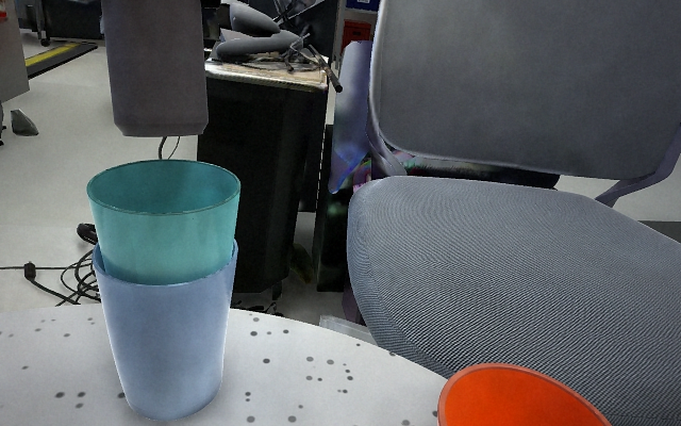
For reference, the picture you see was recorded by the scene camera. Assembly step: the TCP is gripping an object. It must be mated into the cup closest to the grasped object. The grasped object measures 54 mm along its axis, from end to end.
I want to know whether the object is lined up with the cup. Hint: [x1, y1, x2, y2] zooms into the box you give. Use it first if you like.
[10, 0, 370, 360]
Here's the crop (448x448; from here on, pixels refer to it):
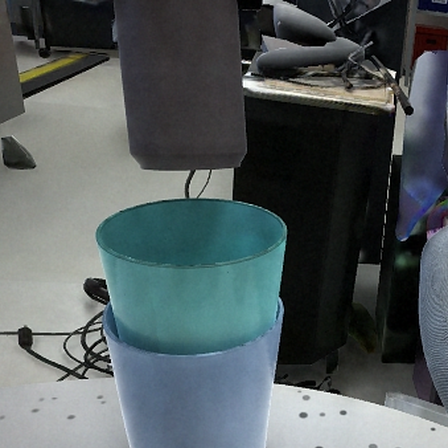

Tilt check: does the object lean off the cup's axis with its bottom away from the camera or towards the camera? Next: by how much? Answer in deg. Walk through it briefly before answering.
If it were straight, the object would be seen about 72° from end-on
It's seen about 87° from end-on
Its top leans 87 - 72 = 15° away from the camera, so its bottom points towards the camera
=> towards, 15°

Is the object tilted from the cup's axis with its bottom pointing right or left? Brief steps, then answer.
Bottom at [191, 167]
30 mm back along its center line: [180, 42]
If it were straight, that would be at [185, 42]
The difference has a component of 5.1 px left
At about 4.52 px/mm, that's 5.1 / 4.52 = 1.1 mm
Its top leans asin(1.1 / 30) = 2° that way, so its bottom points right
=> right

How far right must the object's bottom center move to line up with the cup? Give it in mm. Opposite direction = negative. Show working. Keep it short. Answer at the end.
Bottom at [191, 167], cup at [196, 228]
Gap along the axis ≈ 17.2 mm
Pushed straight in, it lands at [194, 229]
Its miss has a component of 1.5 px left
Scale that way ≈ 3.97 px/mm
Offset = 1.5 / 3.97 = 0.4 mm
=> 0.4
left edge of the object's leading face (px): [138, 168]
